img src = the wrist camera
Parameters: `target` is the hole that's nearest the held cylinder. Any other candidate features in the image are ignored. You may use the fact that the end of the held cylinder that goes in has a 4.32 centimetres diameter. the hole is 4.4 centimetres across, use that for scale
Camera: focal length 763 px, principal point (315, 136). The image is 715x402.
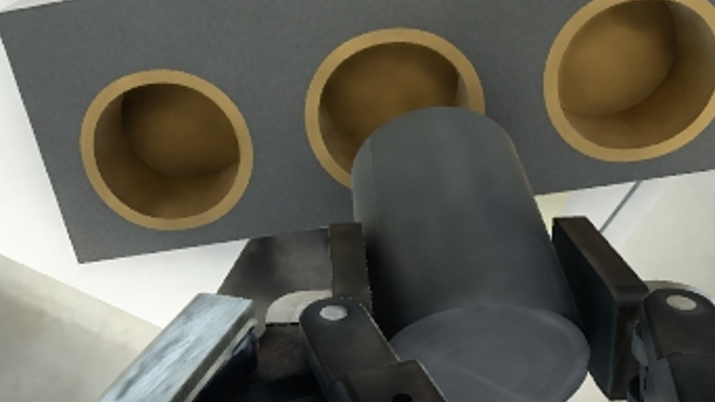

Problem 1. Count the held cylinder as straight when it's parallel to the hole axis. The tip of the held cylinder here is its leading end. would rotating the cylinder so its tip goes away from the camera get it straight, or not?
yes
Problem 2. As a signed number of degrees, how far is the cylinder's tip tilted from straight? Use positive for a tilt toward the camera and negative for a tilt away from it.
+16.3°
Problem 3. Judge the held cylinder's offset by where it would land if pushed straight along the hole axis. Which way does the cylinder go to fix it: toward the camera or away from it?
Toward the camera, 8 mm.
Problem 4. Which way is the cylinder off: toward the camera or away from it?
Away from the camera, 8 mm.
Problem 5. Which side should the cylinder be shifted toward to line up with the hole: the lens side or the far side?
the lens side
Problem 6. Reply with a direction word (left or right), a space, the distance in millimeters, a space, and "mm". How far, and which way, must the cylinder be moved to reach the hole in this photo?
left 7 mm
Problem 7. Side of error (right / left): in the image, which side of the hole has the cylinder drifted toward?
Right
